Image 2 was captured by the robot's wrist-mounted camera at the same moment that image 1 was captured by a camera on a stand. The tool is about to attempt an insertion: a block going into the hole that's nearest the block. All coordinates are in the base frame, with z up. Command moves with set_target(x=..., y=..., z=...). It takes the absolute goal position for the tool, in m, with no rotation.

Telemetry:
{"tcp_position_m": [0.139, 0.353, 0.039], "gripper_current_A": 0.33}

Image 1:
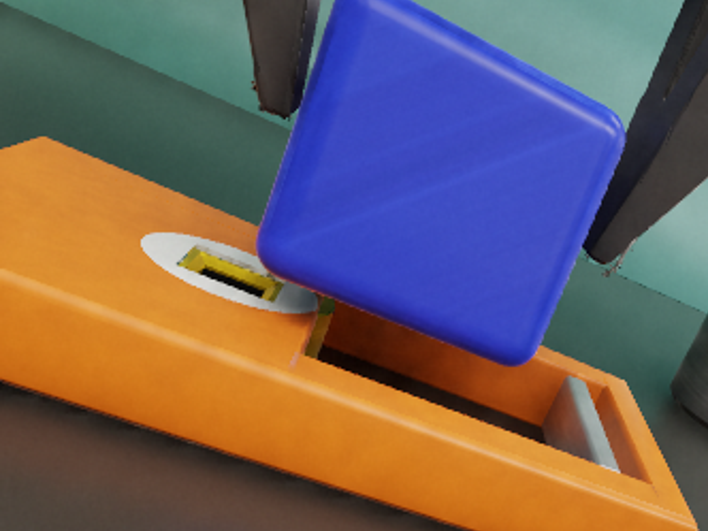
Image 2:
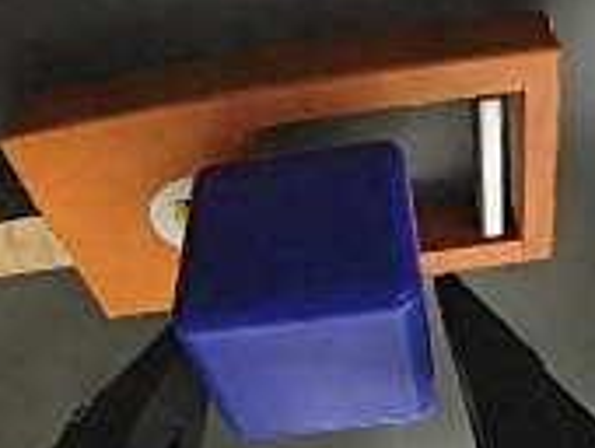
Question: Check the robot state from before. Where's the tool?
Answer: [0.139, 0.353, 0.039]
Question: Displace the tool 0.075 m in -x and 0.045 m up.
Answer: set_target(x=0.064, y=0.353, z=0.084)
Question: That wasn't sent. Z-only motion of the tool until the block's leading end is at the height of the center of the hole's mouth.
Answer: set_target(x=0.139, y=0.353, z=0.034)
